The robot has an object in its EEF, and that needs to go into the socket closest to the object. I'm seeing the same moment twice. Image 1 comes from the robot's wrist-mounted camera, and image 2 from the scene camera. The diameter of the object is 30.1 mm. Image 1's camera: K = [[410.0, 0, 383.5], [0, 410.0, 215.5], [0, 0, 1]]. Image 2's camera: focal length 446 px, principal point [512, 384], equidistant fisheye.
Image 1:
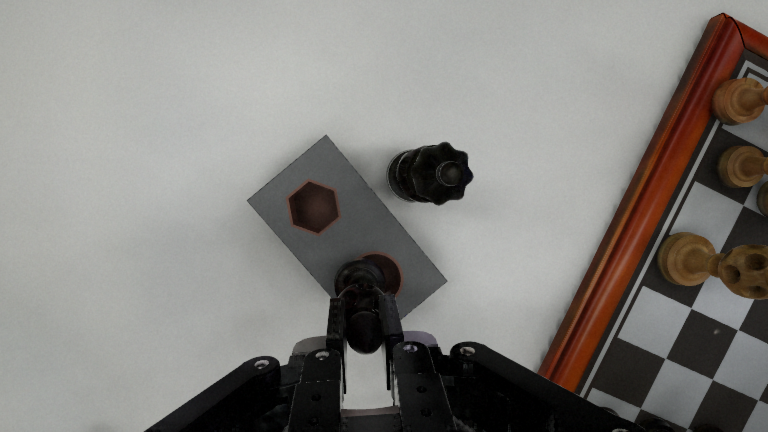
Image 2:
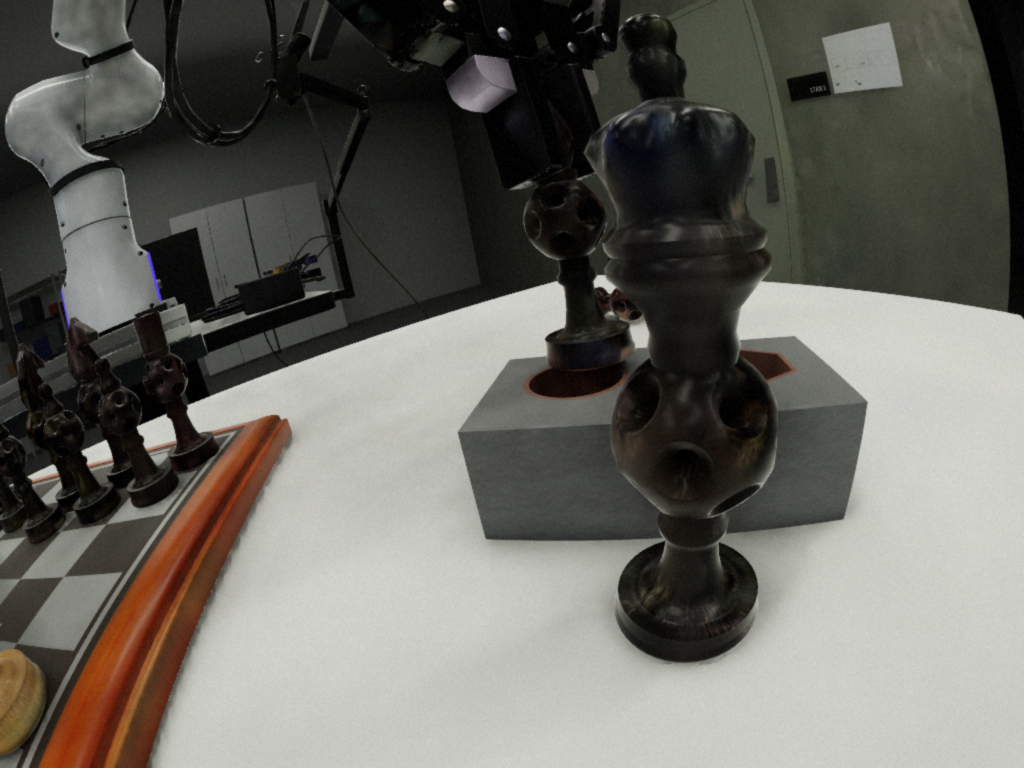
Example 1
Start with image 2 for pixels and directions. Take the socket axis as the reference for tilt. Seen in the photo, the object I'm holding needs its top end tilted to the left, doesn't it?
No
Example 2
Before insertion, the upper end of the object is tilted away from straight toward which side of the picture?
Left
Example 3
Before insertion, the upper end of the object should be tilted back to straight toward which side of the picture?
Right
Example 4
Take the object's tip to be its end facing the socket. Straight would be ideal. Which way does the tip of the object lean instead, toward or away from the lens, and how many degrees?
Toward the lens, 1.9°
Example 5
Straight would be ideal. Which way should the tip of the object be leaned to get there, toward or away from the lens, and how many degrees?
Away from the lens, 1.9°
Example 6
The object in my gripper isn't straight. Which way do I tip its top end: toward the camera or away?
Toward the camera.
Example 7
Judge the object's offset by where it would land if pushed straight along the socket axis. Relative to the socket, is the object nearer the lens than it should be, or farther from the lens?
Farther
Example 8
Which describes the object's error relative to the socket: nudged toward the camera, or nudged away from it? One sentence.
It's nudged away from the camera.
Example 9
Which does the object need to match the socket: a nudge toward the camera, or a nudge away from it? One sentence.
It needs a nudge toward the camera.
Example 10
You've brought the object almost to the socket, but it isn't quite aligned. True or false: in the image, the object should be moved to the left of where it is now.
True
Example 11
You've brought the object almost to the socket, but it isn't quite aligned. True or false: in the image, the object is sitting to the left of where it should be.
False
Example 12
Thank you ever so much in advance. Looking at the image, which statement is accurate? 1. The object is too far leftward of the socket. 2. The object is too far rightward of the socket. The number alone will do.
2
